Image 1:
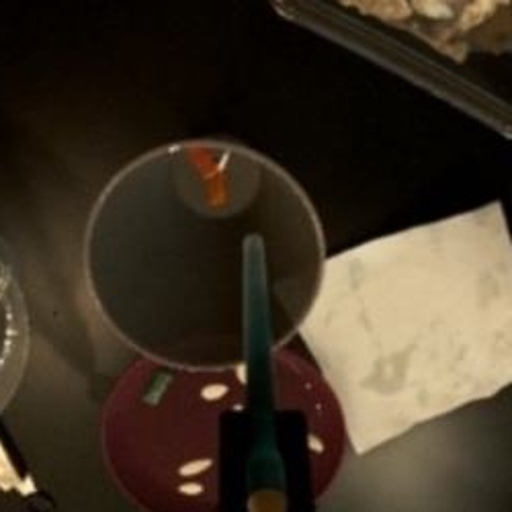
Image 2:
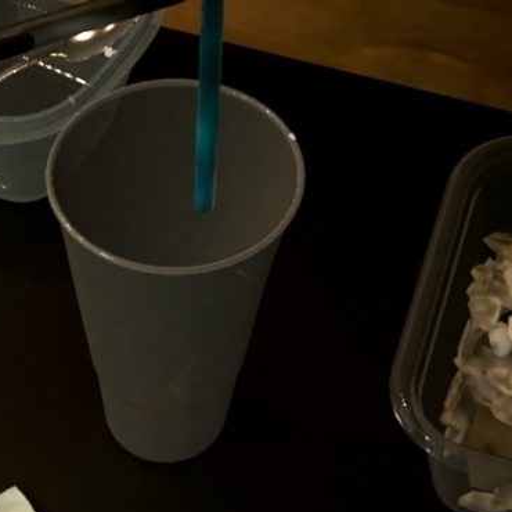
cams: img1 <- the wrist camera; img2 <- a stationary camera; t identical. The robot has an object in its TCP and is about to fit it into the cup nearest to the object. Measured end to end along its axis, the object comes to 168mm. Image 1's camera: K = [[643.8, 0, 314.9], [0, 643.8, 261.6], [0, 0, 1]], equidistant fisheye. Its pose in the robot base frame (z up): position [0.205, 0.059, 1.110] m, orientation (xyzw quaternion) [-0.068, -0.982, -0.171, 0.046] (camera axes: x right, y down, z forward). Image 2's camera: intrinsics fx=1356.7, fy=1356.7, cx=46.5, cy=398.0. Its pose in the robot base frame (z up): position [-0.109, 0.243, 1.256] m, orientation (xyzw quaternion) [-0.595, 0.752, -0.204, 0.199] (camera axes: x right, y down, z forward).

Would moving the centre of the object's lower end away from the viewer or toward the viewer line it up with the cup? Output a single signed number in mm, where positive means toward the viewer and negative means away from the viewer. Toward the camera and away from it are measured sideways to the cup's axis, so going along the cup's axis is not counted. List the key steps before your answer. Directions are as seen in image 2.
Image 2: leading end at (204, 207), cup at (174, 170)
Image 1: leading end at (253, 242), cup at (203, 263)
Let g be the gap along the axis, d the offset away from image 2's camera, and s the offset to the right in image 2
s ≈ 11.7 mm
In image 2 it looks -13.5 mm out along the axis: 0.67 g + 0.74 d - 0.01 s = -13.5
In image 1 it looks 18.3 mm across the axis (right is positive): -1.0 d - 0.01 s = 18.3
Solving: g = 0.4 mm, d = -18.4 mm
Answer: -18.4
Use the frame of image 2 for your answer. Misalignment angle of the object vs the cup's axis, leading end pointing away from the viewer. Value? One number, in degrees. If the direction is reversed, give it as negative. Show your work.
Leading end at (204, 207)
50 mm back along its center line: (208, 109)
If it were straight, that would be at (210, 110)
The difference has a component of 0.9 px away from the viewer
At about 2.11 px/mm, that's 0.9 / 2.11 = 0.4 mm
Its tail end leans asin(0.4 / 50) = 0° that way
Answer: 0
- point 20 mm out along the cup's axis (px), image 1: (200, 280)
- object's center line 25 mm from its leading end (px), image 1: (254, 263)
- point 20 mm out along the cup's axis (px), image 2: (175, 133)
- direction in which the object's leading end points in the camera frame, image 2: [0.07, 0.55, 0.83]
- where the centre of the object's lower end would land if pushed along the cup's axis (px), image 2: (204, 208)
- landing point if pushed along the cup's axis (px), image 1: (253, 241)
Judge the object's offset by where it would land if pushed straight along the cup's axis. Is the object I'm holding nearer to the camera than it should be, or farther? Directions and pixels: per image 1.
It's nearer than it should be.
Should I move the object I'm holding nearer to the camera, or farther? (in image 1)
I should move it farther.
